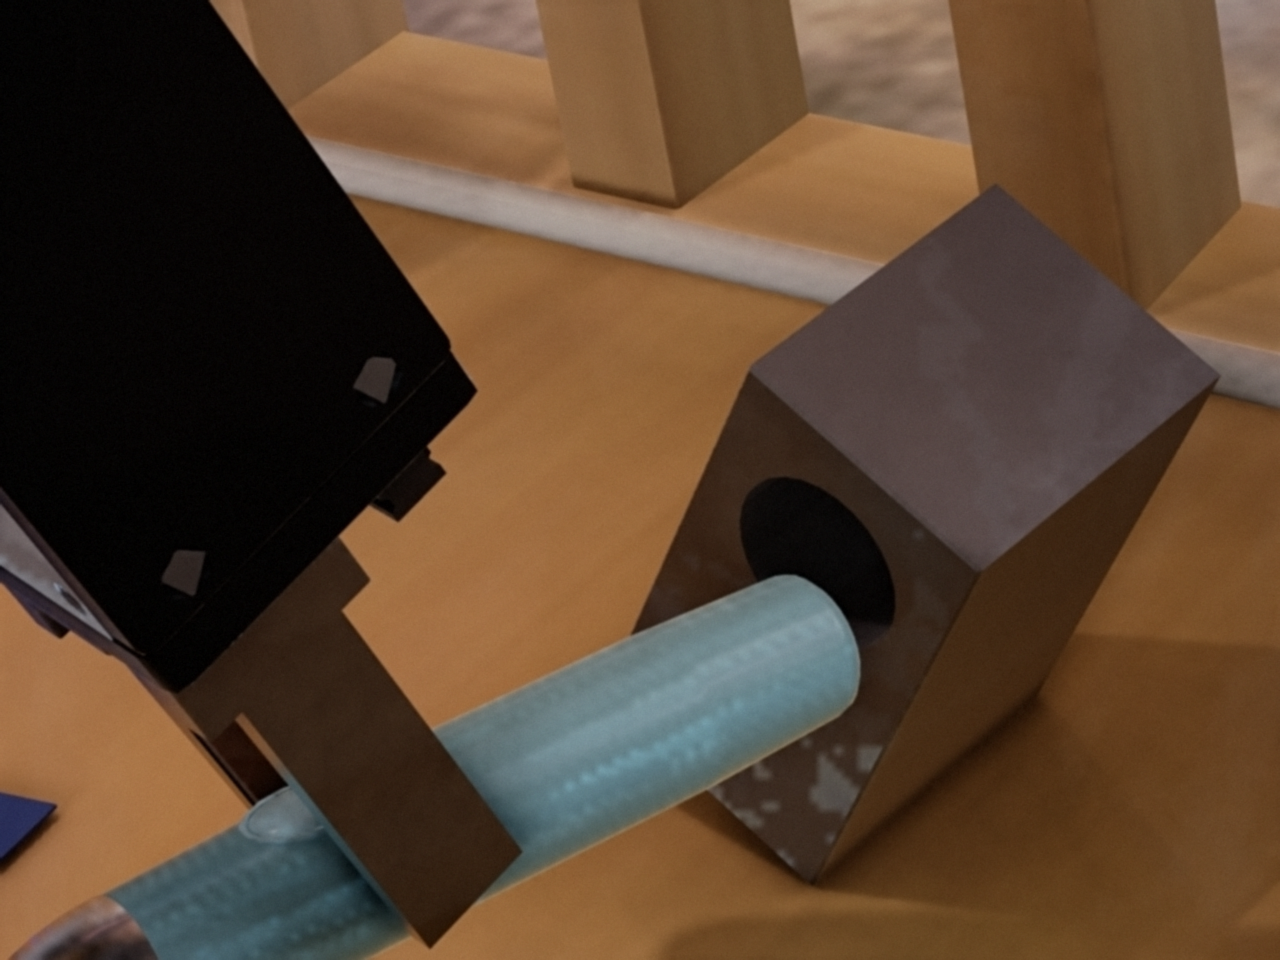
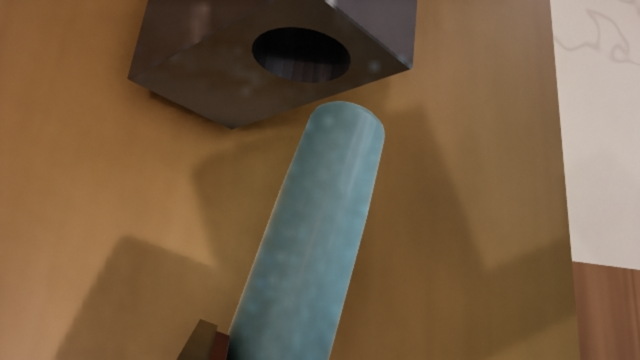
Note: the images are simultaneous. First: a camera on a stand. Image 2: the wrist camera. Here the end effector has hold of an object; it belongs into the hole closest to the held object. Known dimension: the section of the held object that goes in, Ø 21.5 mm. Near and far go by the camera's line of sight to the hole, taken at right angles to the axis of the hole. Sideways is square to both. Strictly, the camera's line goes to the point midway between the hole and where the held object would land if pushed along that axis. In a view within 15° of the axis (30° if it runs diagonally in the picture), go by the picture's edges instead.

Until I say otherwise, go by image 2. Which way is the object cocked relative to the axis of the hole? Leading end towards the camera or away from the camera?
away
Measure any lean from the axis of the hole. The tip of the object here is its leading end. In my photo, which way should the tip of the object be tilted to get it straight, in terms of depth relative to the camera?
Toward the camera
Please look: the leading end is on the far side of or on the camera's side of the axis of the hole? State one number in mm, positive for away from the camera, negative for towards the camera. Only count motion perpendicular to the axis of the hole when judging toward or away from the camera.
0.7
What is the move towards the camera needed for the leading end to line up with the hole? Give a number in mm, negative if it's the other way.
0.7
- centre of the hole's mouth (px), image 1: [816, 564]
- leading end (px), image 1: [821, 638]
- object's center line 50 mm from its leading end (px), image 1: [508, 790]
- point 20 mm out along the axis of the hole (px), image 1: [720, 640]
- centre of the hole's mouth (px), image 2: [301, 57]
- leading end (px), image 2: [349, 120]
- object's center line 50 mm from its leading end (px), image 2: [291, 305]
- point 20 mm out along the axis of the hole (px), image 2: [291, 125]
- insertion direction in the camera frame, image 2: [0.12, -0.94, 0.33]
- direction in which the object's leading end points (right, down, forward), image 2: [0.28, -0.85, 0.44]
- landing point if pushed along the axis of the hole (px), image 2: [355, 65]
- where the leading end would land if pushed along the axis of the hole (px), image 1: [898, 576]
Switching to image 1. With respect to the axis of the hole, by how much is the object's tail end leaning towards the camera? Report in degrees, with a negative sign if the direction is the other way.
-5
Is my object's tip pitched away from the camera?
No.
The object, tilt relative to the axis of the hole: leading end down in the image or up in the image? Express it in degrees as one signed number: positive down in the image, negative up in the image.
11
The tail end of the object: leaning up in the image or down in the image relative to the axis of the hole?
up
